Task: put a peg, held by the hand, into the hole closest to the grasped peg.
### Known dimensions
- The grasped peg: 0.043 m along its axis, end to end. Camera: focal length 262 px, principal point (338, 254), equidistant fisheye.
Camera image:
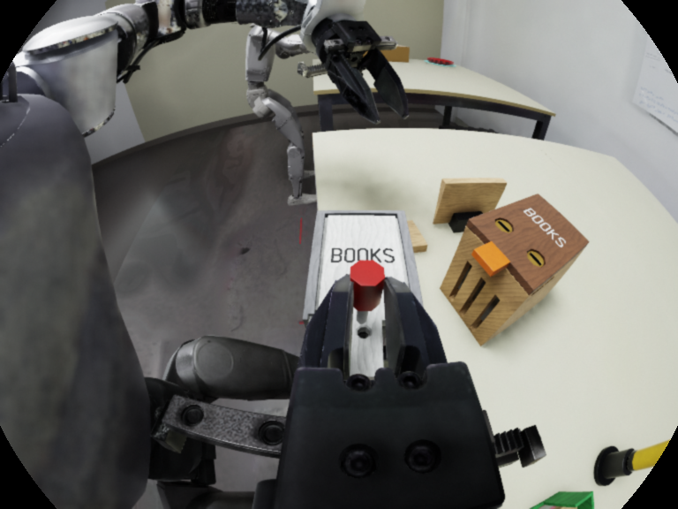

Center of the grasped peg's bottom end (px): (361, 322)
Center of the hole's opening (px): (363, 332)
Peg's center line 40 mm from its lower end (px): (367, 276)
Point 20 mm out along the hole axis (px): (365, 316)
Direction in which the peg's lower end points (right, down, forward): [0.00, 0.71, 0.71]
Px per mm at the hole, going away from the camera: 1.5
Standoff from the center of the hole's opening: 7.4 mm
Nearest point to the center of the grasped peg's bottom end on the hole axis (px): (364, 326)
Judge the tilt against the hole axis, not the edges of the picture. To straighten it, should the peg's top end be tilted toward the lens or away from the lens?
Toward the lens, 4 degrees.
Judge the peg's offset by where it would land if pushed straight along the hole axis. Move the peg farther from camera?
No
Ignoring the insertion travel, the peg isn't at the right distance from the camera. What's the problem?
It's too far from the camera.
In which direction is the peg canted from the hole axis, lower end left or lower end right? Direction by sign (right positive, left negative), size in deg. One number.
-2
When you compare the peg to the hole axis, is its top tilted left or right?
Right
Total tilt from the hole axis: 4°
